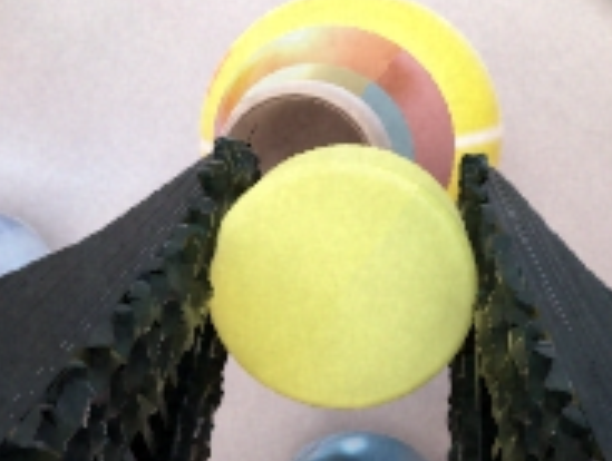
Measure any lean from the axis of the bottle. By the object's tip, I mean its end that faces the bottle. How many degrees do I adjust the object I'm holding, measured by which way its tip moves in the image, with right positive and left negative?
4°
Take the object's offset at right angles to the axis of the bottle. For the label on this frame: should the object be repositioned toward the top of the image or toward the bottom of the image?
Top
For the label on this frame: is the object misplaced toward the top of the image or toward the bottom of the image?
Bottom
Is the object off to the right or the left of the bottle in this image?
The right
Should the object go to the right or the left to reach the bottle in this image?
The left
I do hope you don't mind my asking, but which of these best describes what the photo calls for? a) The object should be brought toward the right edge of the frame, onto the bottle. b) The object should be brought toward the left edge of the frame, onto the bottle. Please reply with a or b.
b
